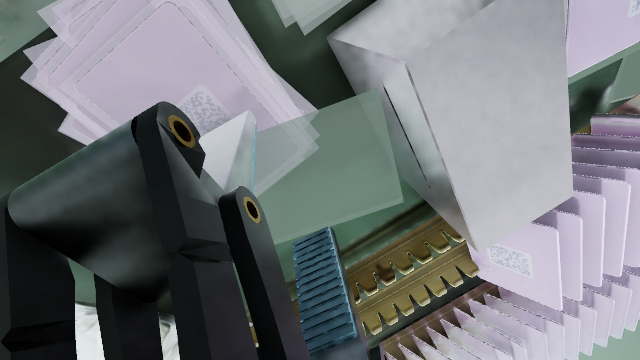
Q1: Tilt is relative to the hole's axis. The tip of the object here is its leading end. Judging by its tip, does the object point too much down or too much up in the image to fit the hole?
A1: down

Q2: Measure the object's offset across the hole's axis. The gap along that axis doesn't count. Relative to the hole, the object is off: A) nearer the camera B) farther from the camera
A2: B

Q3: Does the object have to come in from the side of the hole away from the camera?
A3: Yes

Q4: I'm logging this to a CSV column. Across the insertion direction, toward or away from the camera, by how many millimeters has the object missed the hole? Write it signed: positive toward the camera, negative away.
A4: -5.4
